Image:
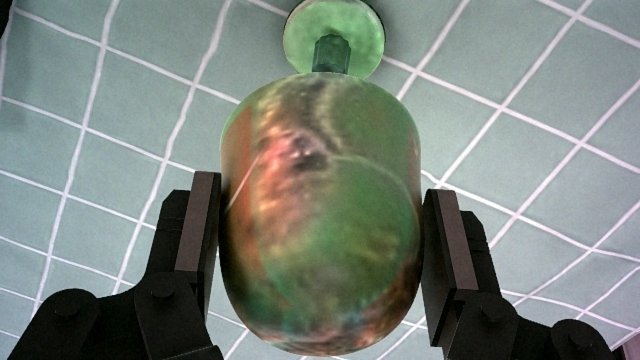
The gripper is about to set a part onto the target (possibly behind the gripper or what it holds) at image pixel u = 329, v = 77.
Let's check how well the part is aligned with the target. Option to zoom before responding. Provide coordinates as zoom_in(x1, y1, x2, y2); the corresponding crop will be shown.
zoom_in(170, 20, 470, 320)
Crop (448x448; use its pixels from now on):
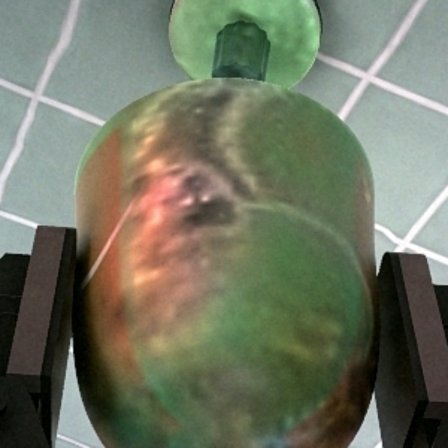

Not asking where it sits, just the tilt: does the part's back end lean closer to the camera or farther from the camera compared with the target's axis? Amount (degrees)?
1 deg farther

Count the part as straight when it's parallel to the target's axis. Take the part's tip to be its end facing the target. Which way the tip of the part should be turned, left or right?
It should be turned to the right.

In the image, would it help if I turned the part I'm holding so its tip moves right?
Yes

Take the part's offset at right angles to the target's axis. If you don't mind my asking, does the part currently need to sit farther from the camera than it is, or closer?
farther

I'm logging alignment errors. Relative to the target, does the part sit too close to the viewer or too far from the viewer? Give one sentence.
It sits too close to the viewer.
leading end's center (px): [224, 198]
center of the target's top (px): [237, 86]
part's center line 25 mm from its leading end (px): [225, 287]
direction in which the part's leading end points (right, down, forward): [0.00, -0.68, 0.73]

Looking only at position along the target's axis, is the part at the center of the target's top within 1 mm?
no
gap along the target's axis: 46.6 mm
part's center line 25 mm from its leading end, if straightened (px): [212, 283]
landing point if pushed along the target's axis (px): [241, 74]
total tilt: 5 deg
